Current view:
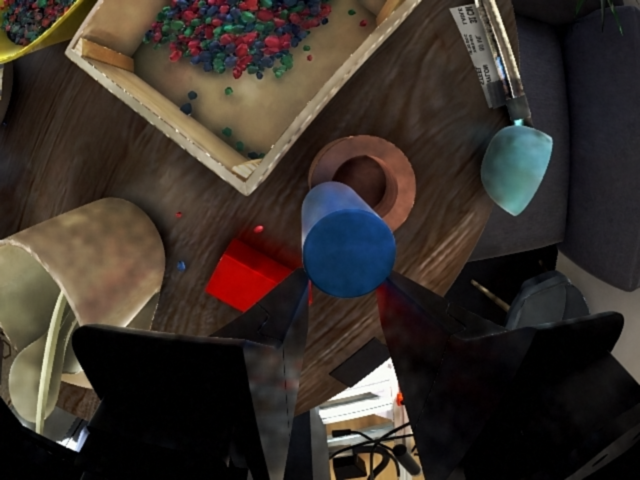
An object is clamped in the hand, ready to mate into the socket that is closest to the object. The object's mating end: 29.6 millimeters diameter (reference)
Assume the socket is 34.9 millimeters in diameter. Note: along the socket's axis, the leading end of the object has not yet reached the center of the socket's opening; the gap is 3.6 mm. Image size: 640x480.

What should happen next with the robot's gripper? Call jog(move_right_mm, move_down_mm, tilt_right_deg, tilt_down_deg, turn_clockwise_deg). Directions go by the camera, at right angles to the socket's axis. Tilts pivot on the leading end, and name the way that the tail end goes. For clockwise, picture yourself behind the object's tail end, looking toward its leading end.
jog(16.9, -9.9, 0, -1, 0)
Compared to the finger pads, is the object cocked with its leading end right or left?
left
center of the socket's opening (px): [364, 190]
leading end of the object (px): [331, 211]
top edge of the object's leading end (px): [332, 181]
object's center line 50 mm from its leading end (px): [346, 245]
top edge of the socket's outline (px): [365, 155]
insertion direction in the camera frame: [-0.06, -0.31, 0.95]
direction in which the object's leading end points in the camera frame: [-0.06, -0.32, 0.95]
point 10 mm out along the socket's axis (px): [369, 193]
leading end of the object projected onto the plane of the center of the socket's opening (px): [331, 209]
